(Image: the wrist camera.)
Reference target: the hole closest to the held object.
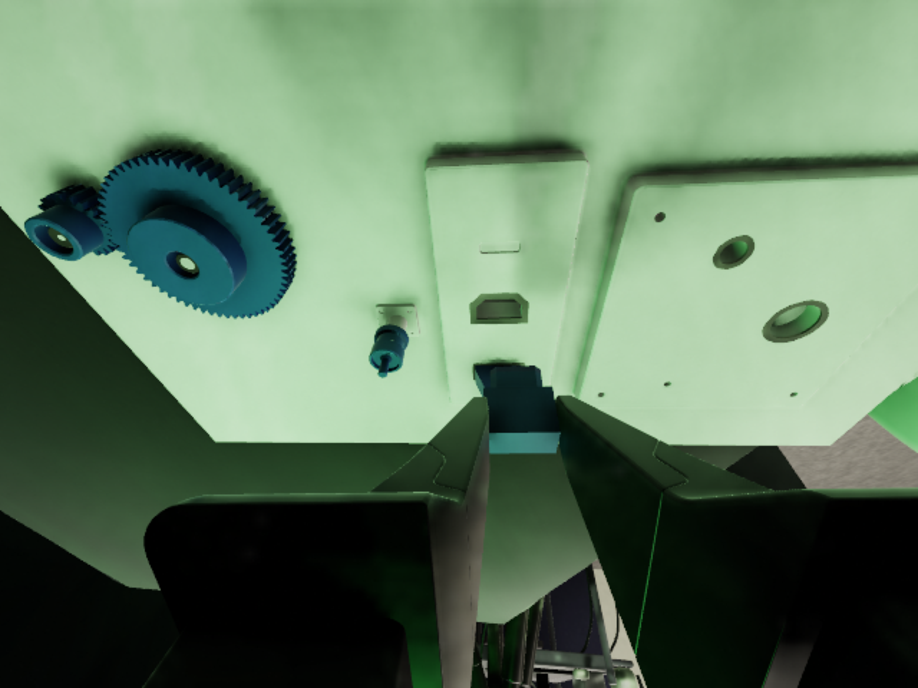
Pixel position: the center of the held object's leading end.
(515, 373)
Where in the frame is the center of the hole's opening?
(499, 309)
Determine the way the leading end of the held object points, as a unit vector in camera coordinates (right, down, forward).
[0.04, -0.72, 0.70]
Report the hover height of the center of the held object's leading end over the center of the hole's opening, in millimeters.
33 mm
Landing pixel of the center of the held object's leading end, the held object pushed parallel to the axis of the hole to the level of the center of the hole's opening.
(509, 313)
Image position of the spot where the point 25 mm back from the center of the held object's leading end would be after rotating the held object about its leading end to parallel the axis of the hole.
(521, 437)
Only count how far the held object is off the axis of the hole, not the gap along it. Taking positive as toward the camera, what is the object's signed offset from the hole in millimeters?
-3 mm
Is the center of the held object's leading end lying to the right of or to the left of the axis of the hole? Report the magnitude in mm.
right, 4 mm
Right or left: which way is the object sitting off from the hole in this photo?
right
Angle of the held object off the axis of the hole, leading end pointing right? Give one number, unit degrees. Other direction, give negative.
0
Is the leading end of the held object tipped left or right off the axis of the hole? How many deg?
0 degrees
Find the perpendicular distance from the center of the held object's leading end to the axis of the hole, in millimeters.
5 mm
